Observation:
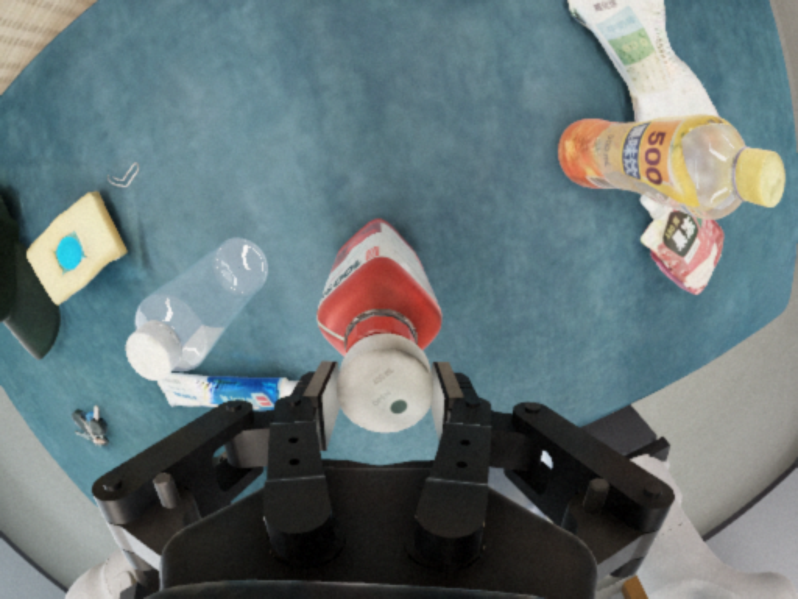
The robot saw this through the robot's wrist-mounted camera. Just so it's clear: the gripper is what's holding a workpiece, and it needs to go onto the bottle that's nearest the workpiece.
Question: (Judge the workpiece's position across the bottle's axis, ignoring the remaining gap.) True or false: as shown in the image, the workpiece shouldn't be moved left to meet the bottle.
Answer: False

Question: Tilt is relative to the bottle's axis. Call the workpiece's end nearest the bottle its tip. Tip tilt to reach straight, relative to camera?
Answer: 8° toward the camera.
